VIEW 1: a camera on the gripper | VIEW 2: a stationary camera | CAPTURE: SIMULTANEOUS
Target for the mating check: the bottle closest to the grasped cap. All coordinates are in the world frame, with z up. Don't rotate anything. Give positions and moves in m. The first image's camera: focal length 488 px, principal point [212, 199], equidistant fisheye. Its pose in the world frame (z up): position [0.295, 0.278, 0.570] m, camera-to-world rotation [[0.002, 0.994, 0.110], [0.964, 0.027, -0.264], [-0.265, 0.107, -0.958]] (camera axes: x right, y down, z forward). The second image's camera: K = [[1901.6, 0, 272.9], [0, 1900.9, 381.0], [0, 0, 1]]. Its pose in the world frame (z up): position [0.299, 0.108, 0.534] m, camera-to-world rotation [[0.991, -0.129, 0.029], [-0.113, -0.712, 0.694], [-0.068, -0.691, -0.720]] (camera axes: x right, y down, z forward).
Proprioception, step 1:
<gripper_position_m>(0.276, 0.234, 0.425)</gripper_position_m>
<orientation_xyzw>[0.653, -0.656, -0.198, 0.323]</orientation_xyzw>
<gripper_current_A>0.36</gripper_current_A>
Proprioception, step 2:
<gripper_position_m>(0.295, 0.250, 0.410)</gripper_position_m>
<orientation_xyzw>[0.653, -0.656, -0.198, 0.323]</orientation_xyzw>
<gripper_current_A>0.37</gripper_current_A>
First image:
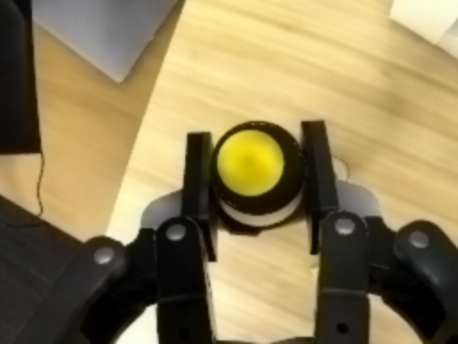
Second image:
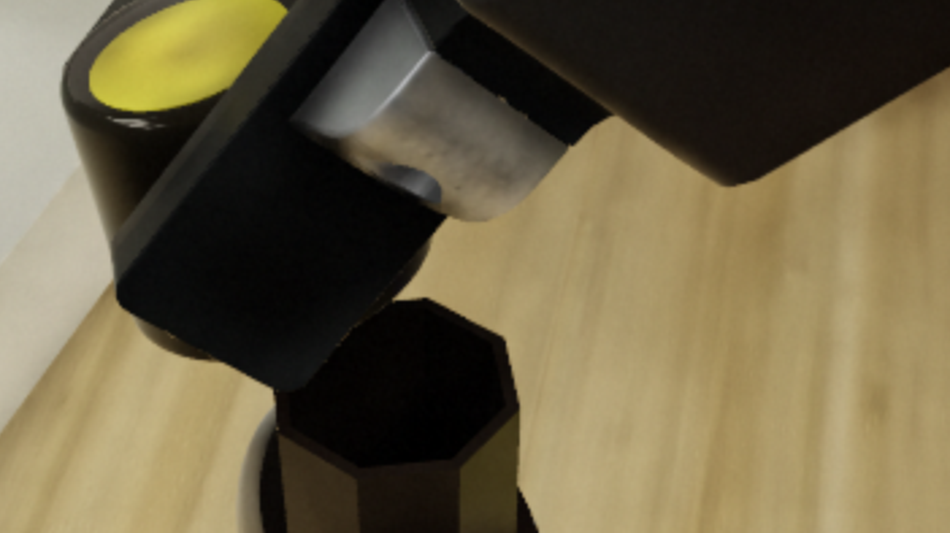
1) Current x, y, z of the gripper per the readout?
(0.295, 0.250, 0.410)
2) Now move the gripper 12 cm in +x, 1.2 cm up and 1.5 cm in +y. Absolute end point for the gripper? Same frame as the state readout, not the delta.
(0.415, 0.265, 0.422)
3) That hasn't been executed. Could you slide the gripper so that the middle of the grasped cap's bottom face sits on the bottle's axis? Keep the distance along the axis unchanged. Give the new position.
(0.305, 0.242, 0.410)
